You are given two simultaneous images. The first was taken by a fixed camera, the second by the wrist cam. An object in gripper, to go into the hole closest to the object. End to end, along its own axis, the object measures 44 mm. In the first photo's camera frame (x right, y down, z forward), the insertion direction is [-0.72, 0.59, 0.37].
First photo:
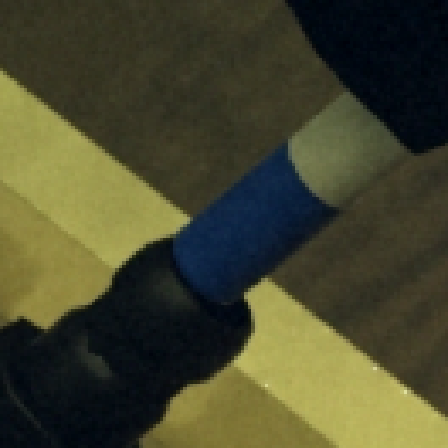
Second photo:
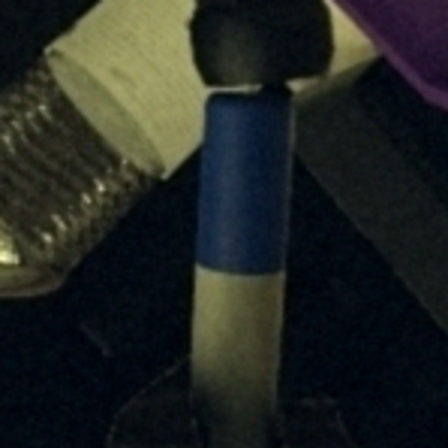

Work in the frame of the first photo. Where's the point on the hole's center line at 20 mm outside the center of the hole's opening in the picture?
(360, 157)
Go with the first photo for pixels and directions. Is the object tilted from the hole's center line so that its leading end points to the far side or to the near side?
Far side
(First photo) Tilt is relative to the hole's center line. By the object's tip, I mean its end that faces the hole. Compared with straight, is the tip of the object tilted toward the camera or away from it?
The tip is tilted 10° away from the camera.
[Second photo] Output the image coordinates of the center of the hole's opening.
(267, 79)
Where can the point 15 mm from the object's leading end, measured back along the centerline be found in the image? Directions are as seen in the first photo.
(309, 182)
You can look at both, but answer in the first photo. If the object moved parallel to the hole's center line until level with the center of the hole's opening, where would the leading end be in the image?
(193, 277)
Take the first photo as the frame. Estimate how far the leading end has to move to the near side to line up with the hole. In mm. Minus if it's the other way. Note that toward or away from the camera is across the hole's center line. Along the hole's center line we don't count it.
-1.9
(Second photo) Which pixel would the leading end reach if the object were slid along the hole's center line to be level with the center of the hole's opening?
(248, 82)
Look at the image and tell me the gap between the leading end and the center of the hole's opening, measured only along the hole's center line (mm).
1.1 mm
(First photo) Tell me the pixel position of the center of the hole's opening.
(210, 285)
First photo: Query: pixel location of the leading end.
(202, 270)
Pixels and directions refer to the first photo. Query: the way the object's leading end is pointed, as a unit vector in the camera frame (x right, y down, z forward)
[-0.67, 0.52, 0.52]
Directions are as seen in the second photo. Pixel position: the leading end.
(250, 94)
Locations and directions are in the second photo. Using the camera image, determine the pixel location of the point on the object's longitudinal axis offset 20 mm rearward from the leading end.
(238, 294)
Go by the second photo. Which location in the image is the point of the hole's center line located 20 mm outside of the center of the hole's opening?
(290, 277)
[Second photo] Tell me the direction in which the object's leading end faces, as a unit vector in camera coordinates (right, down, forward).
[0.04, -0.95, -0.32]
